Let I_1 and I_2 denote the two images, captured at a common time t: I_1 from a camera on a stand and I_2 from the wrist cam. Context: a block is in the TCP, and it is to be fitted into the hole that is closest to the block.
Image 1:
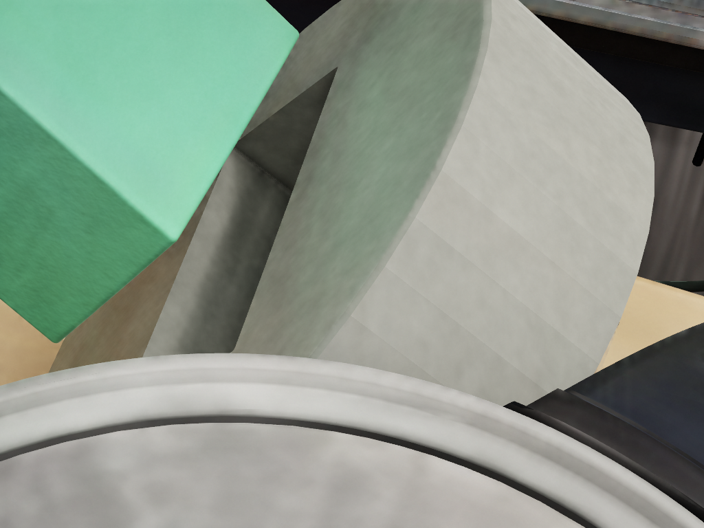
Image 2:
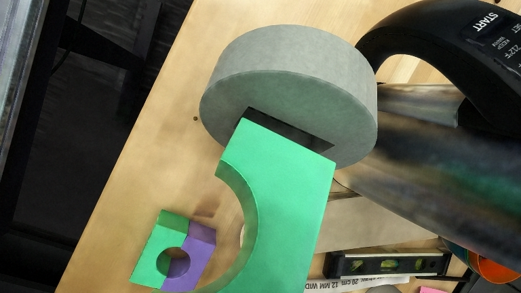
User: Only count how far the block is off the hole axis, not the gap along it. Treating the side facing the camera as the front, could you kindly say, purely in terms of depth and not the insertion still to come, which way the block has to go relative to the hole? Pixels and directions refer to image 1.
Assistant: Toward the back

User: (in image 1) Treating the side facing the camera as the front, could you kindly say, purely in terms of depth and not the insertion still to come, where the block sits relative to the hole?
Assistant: In front of it

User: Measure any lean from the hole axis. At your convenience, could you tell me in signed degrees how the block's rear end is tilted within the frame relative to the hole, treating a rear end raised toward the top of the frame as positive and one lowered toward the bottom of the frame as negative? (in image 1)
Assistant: +5°

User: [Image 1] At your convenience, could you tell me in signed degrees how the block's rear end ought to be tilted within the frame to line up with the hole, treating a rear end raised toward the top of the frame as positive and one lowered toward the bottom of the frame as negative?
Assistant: -5°

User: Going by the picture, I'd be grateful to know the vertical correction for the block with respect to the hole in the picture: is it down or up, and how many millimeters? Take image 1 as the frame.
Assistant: Down, 3 mm

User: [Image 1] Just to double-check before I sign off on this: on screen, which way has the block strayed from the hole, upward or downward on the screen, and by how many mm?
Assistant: Upward, 3 mm

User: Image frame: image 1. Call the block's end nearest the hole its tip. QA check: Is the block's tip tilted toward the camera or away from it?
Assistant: The tip is tilted 7° toward the camera.
